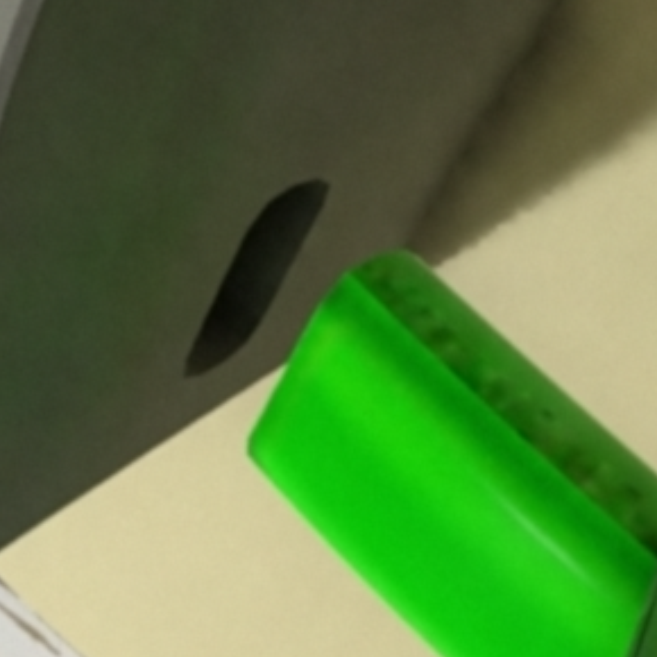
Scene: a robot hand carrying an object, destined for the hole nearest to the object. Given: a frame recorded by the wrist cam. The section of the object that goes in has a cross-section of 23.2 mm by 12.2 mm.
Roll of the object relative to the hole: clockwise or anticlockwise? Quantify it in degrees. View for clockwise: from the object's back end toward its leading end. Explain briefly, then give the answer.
Across its leading end, its midline runs from (277, 446) to (391, 252)
Matched to the hole, that would run from (276, 447) to (392, 252)
So it's rolled about 1° anticlockwise
Answer: anticlockwise, 1 degree
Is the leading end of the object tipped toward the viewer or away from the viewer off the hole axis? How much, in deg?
away, 9 degrees
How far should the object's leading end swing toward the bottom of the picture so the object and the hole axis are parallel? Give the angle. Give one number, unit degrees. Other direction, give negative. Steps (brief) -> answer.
Leading end at (328, 357)
30 mm back along its center line: (594, 609)
If it were straight, that would be at (613, 574)
The difference has a component of 38.4 px toward the bottom of the picture
At about 12.22 px/mm, that's 38.4 / 12.22 = 3.1 mm
Its back end leans asin(3.1 / 30) = 6° that way, so its leading end points toward the top of the picture
Answer: 6
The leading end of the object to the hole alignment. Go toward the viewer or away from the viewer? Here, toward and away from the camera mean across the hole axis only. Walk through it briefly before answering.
Leading end at (328, 357), hole at (254, 281)
Gap along the axis ≈ 14.2 mm
Pushed straight in, it lands at (209, 257)
Its miss has a component of 50.0 px toward the viewer
Scale that way ≈ 3.7 px/mm
Offset = 50.0 / 3.7 = 13.5 mm
Answer: away
